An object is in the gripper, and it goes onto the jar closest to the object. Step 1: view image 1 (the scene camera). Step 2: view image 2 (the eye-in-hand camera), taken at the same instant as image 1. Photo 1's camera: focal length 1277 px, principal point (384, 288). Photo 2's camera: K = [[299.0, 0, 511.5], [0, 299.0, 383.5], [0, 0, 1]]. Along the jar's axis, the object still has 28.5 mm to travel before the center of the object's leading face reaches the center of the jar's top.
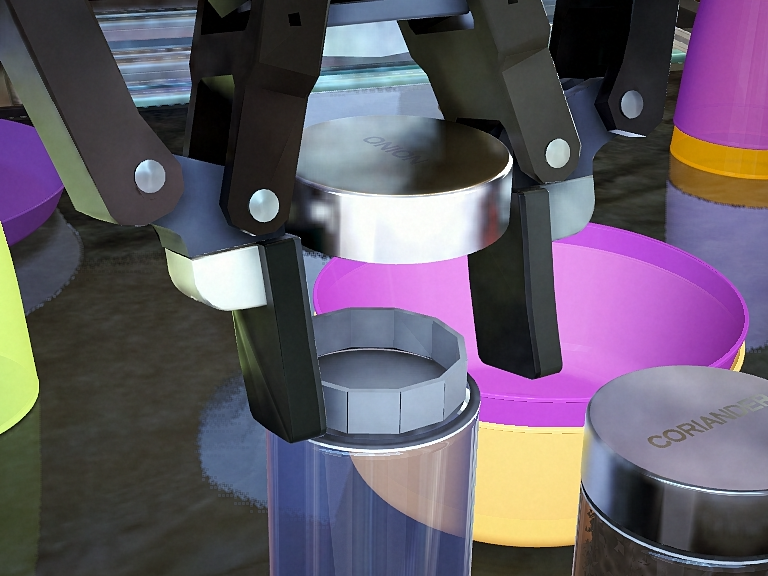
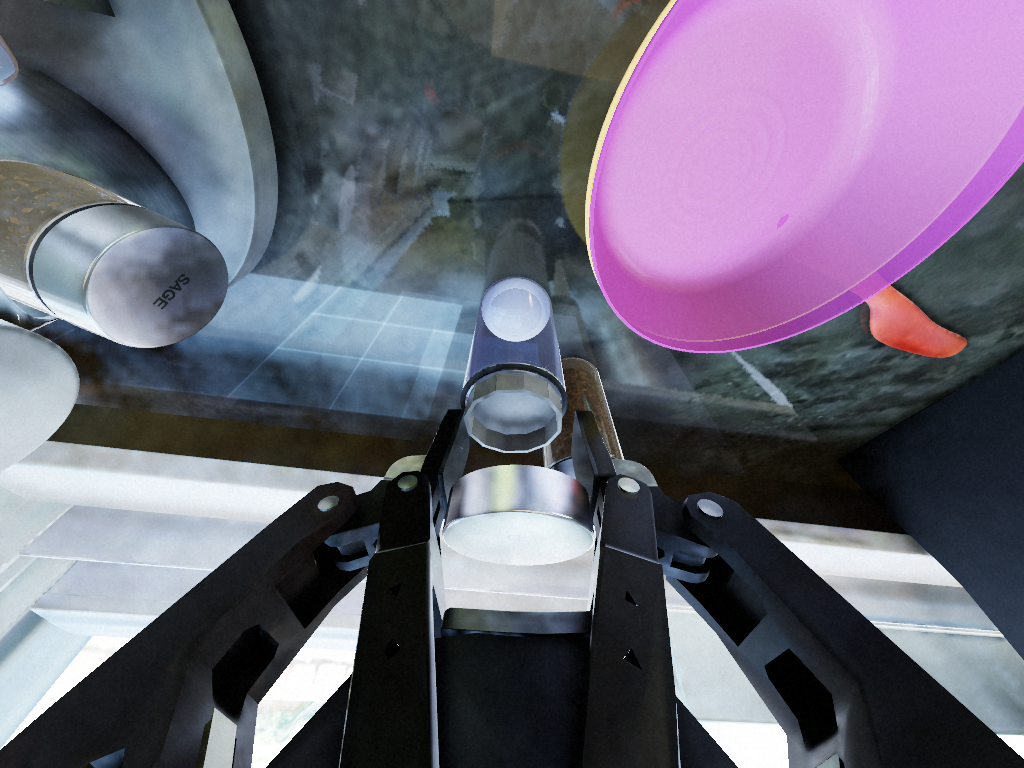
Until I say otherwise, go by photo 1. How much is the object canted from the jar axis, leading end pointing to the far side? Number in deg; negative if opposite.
2
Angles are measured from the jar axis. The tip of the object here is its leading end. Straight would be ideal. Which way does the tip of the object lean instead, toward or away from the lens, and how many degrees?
Away from the lens, 2°
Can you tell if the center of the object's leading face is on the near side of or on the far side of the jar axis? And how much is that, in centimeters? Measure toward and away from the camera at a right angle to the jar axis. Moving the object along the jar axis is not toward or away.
0.2 cm to the near side
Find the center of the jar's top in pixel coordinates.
(373, 347)
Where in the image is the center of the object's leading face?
(392, 215)
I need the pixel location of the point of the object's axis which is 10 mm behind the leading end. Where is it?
(393, 164)
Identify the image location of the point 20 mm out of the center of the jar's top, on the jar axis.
(374, 253)
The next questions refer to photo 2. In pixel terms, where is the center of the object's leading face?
(518, 500)
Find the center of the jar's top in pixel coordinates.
(513, 424)
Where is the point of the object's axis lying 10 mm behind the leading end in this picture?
(518, 534)
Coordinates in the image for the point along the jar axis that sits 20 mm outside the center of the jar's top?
(512, 471)
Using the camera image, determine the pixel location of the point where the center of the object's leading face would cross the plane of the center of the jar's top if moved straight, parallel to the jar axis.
(518, 429)
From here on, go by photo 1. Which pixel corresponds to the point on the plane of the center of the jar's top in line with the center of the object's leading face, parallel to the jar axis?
(389, 351)
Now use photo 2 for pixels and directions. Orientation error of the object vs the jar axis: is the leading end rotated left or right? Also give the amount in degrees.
1 deg right
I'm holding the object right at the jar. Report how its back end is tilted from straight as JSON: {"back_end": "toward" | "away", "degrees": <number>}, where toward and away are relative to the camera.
{"back_end": "away", "degrees": 2}
